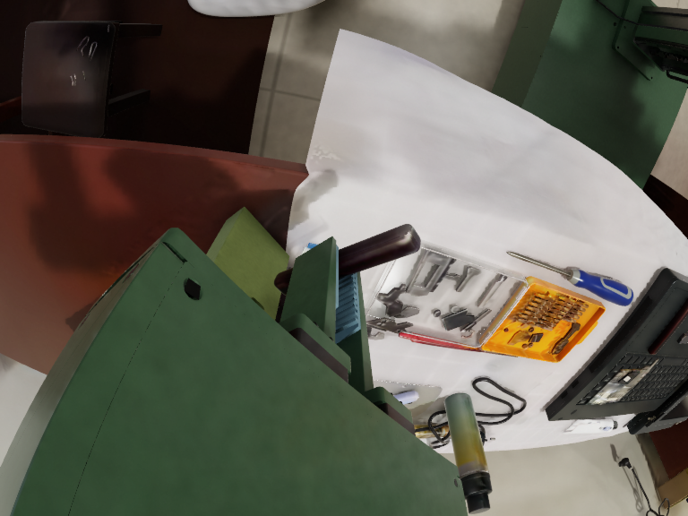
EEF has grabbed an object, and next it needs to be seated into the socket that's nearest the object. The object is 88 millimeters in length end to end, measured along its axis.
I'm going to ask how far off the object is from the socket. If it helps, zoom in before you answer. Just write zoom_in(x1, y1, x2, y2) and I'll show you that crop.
zoom_in(220, 260, 320, 360)
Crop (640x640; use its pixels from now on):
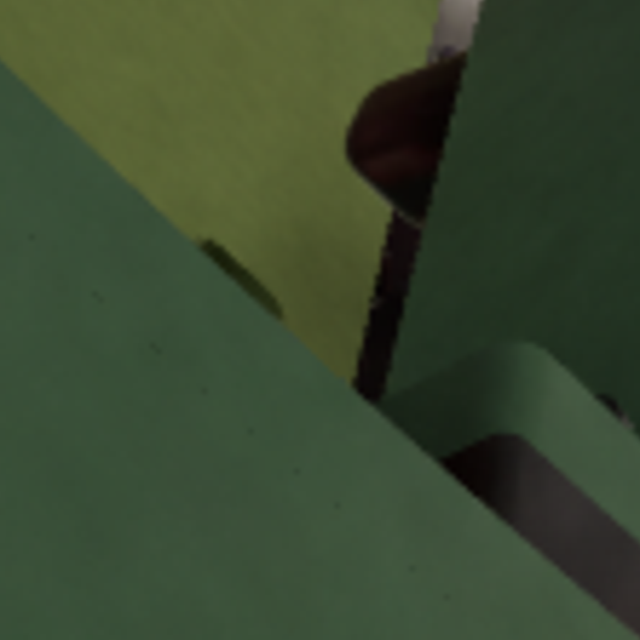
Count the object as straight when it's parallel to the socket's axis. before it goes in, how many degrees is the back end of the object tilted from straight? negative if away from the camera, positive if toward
+14°
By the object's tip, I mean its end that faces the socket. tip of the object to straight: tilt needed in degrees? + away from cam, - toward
-14°
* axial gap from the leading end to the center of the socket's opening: 17 mm
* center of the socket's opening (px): [233, 310]
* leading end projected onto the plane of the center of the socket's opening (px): [246, 242]
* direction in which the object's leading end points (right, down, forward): [-0.79, 0.29, 0.53]
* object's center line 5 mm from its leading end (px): [421, 149]
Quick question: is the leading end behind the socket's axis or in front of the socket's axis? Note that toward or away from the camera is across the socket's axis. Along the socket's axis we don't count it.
behind
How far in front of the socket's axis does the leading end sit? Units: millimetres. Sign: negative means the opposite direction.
-7
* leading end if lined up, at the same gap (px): [374, 231]
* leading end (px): [383, 162]
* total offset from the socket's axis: 9 mm
